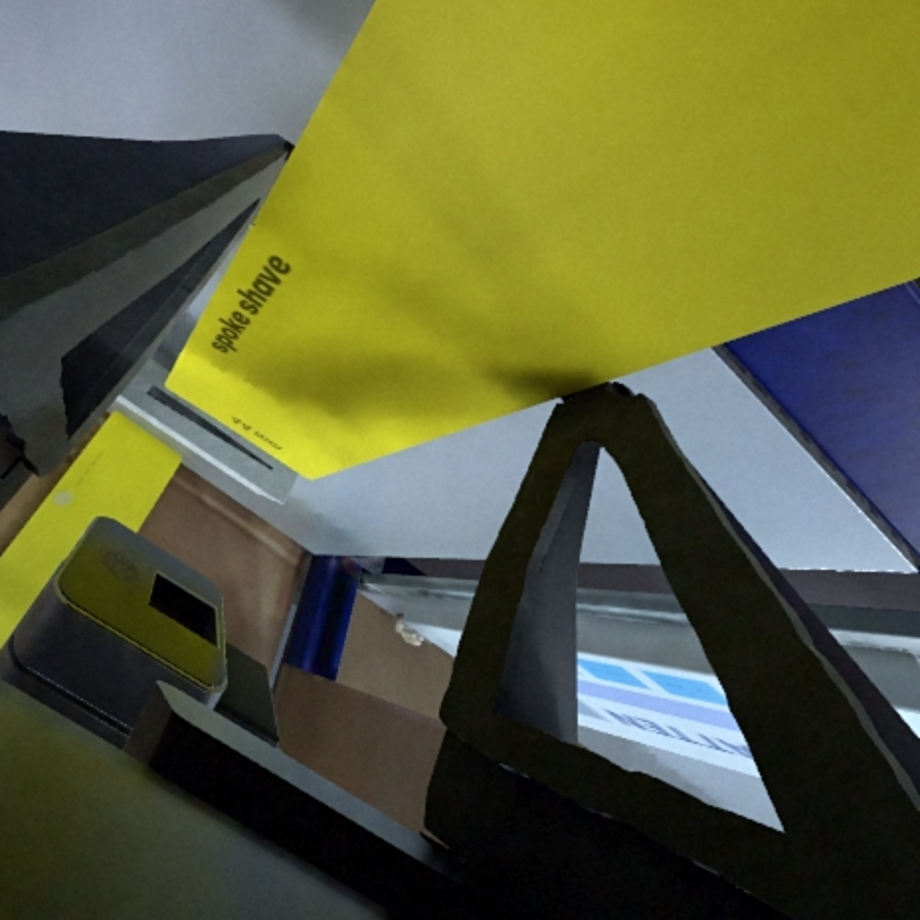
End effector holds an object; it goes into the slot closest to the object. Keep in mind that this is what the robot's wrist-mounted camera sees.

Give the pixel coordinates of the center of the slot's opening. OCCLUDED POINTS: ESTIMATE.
(214, 428)
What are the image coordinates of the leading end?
(238, 433)
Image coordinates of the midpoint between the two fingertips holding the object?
(439, 280)
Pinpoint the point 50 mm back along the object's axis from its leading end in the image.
(284, 399)
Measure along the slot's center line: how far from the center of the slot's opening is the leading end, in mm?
Unclear from this far: about 36 to 60 mm. A closer look would settle it.
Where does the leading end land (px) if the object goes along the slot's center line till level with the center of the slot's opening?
(211, 430)
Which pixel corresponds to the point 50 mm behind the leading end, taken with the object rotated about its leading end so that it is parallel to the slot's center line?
(287, 438)
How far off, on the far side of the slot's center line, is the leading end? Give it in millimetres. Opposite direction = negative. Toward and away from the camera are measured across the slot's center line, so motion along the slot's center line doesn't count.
-1.2
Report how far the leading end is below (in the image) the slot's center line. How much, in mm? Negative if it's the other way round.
0.9
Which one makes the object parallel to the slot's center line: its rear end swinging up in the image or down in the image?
down
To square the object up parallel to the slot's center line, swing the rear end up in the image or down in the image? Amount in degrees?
down, 14.1°
